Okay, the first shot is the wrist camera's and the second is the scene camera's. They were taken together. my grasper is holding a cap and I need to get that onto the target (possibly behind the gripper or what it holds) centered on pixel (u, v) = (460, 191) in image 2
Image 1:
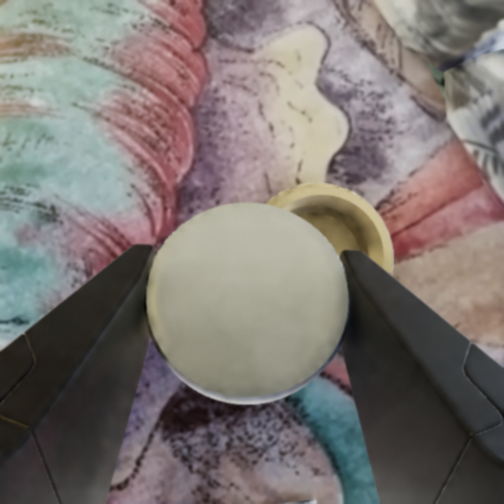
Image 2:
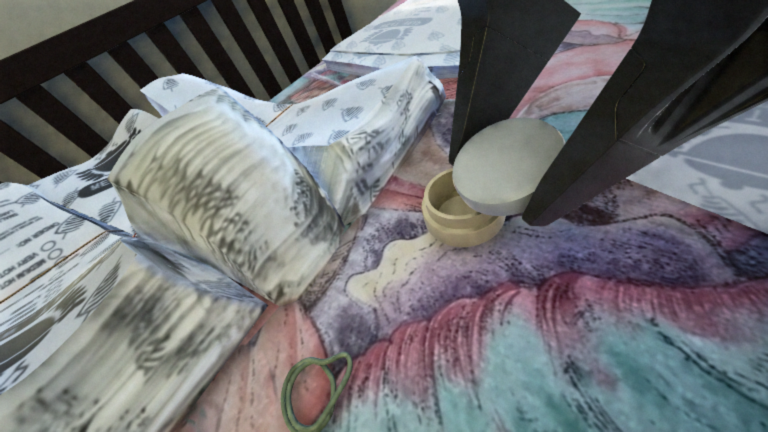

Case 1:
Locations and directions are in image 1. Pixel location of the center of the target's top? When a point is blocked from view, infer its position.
(322, 255)

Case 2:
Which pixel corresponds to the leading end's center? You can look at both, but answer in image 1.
(247, 303)

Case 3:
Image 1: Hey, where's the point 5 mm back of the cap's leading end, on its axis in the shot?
(247, 296)

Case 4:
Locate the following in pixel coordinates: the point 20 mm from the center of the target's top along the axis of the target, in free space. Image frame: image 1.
(336, 248)

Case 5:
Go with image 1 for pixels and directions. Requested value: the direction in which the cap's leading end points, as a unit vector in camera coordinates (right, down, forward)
[-0.04, 0.38, 0.92]

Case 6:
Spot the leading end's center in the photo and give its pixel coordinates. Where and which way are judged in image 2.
(508, 171)

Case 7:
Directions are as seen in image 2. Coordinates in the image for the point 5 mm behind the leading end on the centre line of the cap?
(504, 163)

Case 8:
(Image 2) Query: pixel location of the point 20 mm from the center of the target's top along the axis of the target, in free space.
(455, 156)

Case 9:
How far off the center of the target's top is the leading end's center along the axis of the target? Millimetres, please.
16.2 mm

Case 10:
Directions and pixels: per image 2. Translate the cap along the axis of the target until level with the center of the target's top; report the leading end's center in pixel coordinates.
(507, 200)

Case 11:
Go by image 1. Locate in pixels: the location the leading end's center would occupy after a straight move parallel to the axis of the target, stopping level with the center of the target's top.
(247, 301)

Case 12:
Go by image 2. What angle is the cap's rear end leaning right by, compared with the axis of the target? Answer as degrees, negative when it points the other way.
-16

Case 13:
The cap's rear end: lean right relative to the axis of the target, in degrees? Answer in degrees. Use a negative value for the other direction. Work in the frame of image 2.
-16

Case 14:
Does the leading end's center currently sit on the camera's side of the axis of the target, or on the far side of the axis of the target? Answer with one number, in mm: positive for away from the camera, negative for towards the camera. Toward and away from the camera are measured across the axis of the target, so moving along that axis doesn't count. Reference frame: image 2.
-7.8

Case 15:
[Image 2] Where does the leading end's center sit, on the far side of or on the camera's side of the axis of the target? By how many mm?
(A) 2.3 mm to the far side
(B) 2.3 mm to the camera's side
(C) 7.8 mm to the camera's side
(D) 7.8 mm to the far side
C

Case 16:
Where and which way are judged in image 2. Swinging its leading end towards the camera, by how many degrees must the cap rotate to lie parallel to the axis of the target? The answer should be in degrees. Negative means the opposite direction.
9

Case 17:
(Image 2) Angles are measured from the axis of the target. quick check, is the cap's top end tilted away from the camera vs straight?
no

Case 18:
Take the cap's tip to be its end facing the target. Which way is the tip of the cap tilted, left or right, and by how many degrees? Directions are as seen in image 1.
Left, 2 degrees

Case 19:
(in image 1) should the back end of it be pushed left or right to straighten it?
left

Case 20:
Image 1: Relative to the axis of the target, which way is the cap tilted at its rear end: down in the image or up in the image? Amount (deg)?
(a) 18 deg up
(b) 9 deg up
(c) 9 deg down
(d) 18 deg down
a

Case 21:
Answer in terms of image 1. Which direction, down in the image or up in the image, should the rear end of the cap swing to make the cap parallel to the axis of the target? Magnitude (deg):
18 deg down
